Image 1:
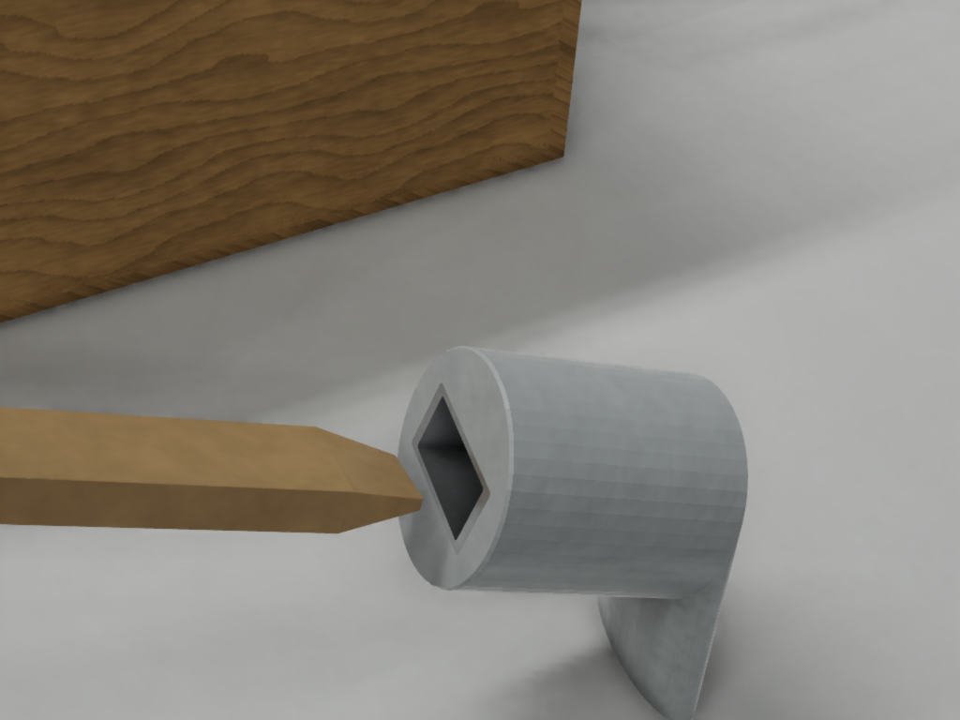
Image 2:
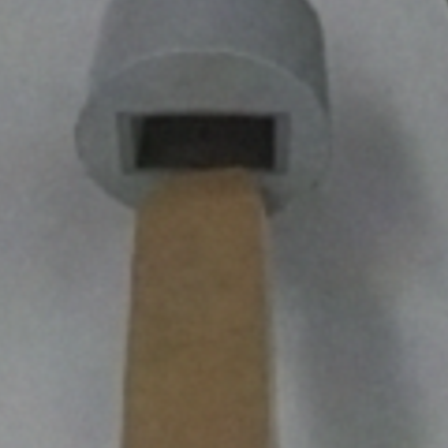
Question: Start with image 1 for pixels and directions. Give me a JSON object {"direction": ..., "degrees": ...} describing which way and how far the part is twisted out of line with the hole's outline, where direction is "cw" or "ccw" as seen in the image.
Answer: {"direction": "ccw", "degrees": 11}
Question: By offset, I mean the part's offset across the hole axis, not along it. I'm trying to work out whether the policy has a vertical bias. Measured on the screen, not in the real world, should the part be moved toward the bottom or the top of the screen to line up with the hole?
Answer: Top
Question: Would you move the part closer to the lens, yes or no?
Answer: Yes
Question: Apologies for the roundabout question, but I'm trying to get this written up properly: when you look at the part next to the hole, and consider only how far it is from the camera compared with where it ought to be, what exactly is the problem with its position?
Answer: It's too far from the camera
